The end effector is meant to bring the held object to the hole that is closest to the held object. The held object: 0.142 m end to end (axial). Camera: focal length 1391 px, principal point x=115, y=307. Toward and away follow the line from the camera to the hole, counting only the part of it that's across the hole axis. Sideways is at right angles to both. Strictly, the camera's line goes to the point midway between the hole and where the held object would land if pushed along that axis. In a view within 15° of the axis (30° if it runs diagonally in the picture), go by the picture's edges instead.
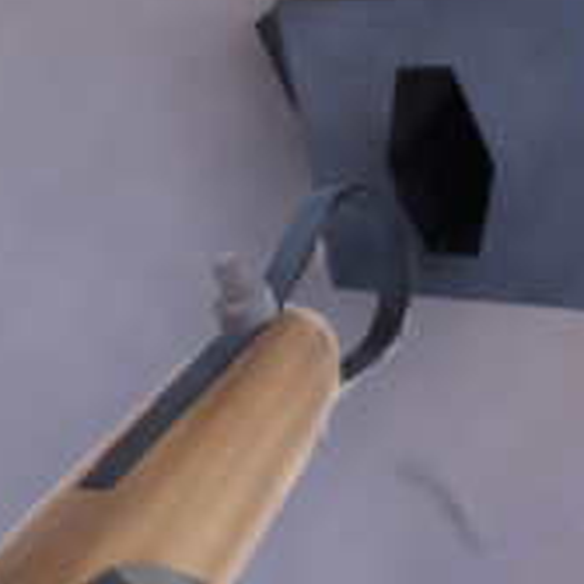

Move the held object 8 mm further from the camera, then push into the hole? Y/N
No. That move goes the wrong way. Shift the held object 8 mm nearer to the camera. Then guide it straight in.

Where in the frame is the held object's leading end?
x=390, y=224

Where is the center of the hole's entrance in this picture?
x=439, y=164

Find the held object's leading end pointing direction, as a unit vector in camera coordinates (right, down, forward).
[0.52, -0.53, 0.66]

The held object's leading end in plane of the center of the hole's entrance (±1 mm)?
no

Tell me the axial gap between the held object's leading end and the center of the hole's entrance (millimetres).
3

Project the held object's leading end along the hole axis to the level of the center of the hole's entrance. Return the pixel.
x=400, y=212

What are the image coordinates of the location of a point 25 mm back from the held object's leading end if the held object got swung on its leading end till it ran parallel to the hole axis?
x=293, y=345
